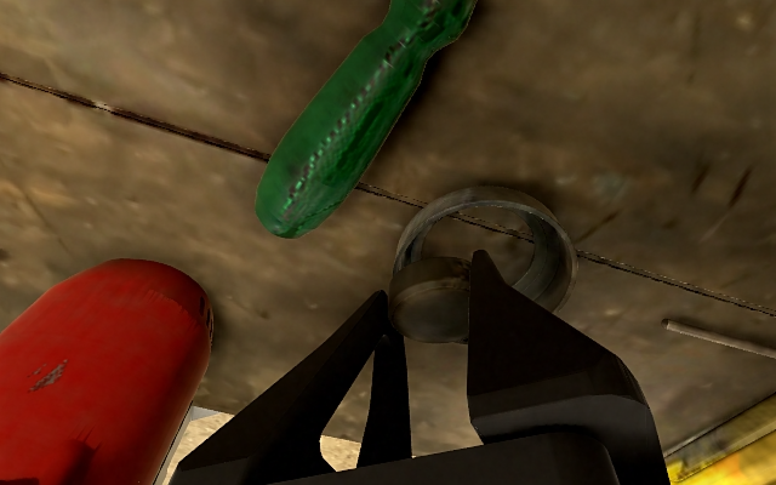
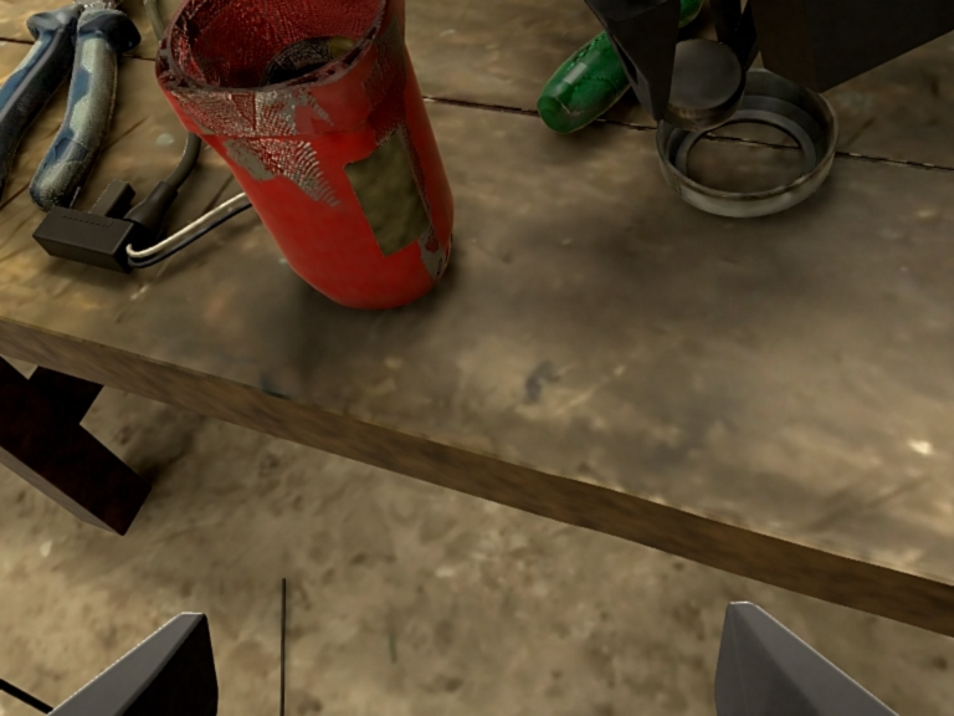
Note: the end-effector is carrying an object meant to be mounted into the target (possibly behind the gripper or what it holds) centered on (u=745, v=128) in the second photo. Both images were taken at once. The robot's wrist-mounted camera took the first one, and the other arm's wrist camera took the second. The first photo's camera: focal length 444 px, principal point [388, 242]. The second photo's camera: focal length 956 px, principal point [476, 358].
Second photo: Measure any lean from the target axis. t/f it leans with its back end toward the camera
true

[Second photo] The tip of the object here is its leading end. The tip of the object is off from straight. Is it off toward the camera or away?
away

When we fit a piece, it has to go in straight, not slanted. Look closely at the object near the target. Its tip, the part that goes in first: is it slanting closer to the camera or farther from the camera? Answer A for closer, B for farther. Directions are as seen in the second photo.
B

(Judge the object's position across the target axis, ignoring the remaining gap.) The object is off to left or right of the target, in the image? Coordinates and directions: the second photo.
Left

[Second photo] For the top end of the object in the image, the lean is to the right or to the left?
right

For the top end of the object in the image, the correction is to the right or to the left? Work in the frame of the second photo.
left

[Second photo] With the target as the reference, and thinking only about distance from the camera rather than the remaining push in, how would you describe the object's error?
Further from the camera than the target
